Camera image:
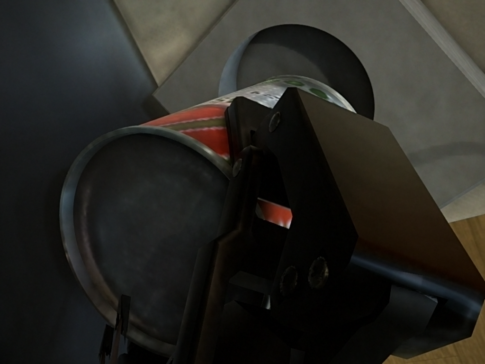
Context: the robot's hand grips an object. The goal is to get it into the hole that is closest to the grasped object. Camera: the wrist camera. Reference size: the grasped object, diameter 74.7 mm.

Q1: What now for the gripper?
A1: Swing the object's back end 6° right and 7° down in the image, pivoting on its leading end. Shift the object 3 mm left and 20 mm up in the image. Then push it straight in.
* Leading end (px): [291, 155]
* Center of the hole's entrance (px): [292, 106]
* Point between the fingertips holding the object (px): [206, 188]
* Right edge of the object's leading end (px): [370, 168]
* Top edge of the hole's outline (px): [296, 24]
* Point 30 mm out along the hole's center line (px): [274, 127]
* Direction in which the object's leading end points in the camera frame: [0.43, -0.29, 0.85]
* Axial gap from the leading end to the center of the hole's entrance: 11 mm
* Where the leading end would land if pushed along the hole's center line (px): [297, 146]
